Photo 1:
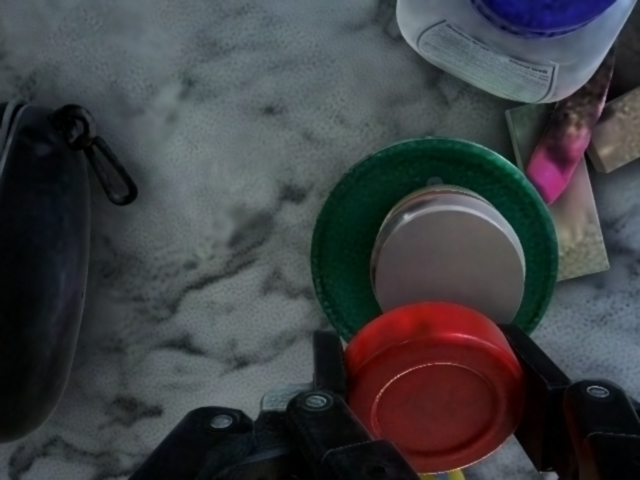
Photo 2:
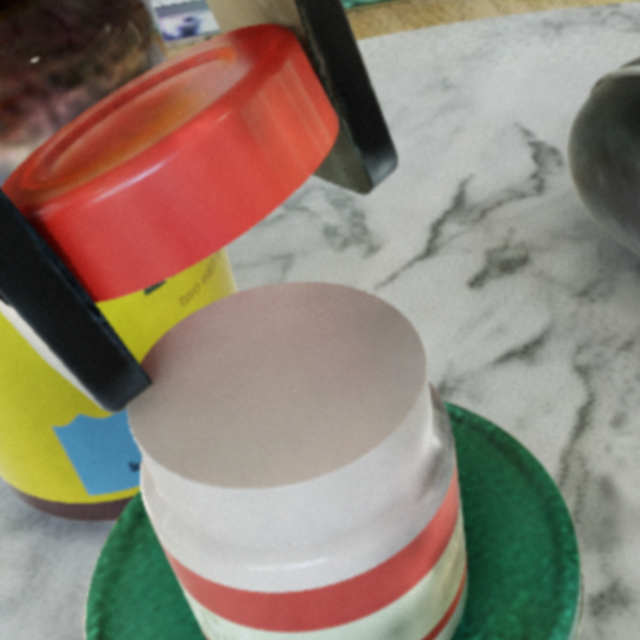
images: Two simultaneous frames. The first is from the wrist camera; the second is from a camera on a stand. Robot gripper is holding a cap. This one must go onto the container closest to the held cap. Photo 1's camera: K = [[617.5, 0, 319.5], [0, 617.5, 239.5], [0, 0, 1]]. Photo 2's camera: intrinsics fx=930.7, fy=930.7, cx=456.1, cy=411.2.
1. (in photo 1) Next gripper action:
Swing the cap's tail end 7.9° to the left and 21.2° toward the viewer, pivoting on its leading end. Move the cap 9 mm to the right and 19 mm toward the viewer. Then push it straight on.
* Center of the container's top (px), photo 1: (448, 282)
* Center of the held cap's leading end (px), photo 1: (424, 373)
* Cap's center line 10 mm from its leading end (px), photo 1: (432, 401)
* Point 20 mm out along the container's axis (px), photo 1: (452, 302)
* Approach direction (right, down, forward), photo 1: [0.15, -0.16, 0.98]
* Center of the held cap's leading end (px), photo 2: (197, 199)
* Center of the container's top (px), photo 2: (277, 373)
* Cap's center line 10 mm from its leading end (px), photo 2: (152, 134)
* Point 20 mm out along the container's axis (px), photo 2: (243, 249)
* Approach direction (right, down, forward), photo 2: [0.06, 0.70, 0.71]
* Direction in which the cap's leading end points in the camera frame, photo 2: [0.42, 0.70, 0.57]
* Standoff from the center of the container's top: 16 mm
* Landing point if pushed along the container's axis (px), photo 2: (225, 291)
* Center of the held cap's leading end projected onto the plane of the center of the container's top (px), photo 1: (423, 352)
